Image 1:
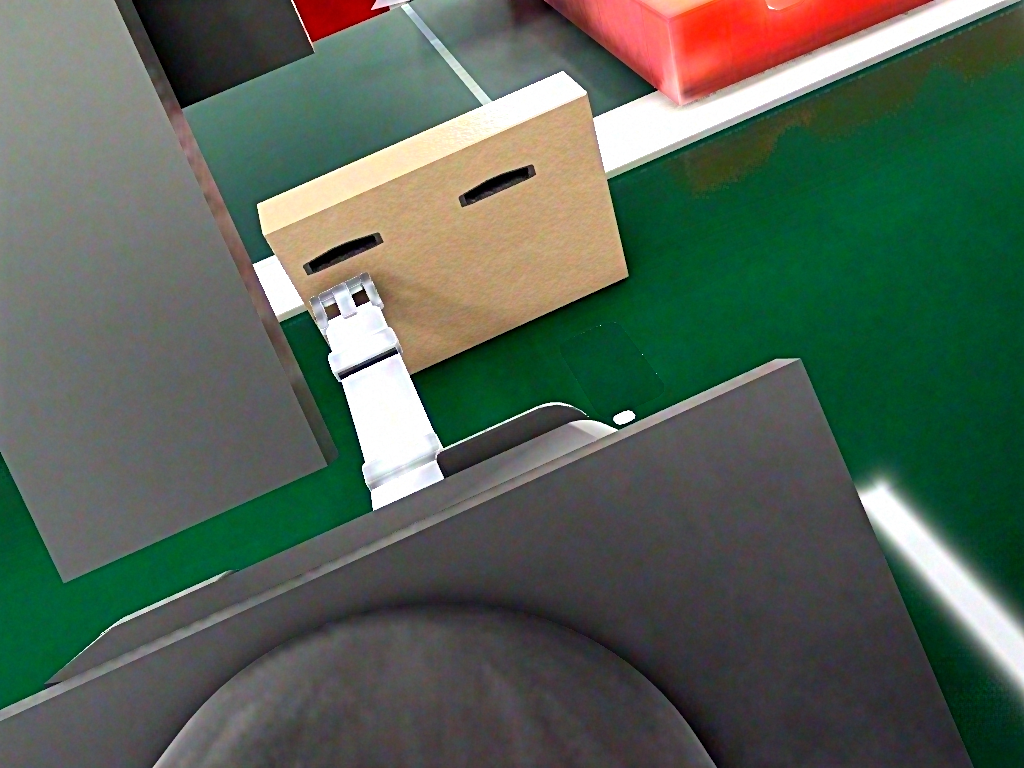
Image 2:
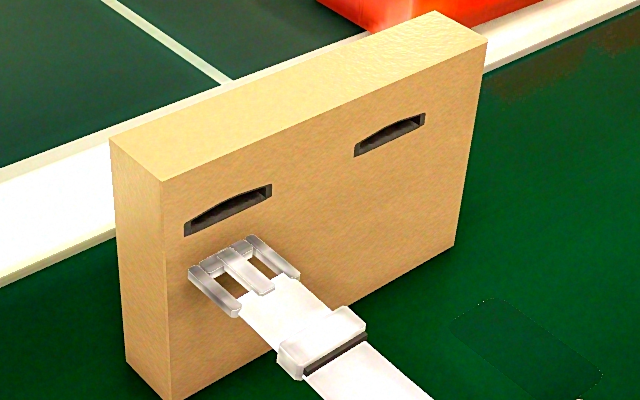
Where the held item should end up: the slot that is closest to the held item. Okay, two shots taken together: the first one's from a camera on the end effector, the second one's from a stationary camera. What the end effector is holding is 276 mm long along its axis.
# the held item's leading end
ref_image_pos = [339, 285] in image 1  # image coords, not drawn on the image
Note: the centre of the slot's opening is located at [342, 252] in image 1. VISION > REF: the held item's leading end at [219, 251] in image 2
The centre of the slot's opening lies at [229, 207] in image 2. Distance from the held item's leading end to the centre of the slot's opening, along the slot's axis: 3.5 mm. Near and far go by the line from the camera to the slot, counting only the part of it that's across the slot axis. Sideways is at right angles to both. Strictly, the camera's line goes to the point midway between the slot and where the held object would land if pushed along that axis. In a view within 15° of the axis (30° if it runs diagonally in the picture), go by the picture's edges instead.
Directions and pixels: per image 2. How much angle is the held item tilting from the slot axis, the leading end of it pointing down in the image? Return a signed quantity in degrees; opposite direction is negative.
-2
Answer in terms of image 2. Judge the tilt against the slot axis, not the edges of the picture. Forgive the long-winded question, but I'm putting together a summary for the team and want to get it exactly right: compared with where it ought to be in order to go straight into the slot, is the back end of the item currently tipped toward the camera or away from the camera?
Away
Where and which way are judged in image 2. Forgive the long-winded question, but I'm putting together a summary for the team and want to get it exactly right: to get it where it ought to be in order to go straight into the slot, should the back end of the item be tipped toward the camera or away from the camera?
Toward
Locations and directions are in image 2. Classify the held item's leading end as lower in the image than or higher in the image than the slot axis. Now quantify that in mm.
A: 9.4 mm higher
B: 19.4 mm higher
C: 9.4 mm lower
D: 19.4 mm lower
C
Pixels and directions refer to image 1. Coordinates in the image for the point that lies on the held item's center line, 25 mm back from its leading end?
[355, 332]
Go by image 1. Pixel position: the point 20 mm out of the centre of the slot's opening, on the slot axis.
[353, 284]
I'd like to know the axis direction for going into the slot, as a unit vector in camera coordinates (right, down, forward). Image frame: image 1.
[-0.32, -0.60, 0.73]
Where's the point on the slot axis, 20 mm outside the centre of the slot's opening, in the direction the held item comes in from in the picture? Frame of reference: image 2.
[283, 251]
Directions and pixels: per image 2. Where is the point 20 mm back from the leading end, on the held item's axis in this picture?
[272, 301]
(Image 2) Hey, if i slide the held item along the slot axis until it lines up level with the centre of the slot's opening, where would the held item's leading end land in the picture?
[210, 244]
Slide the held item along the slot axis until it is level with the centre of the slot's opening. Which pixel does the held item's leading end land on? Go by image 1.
[337, 280]
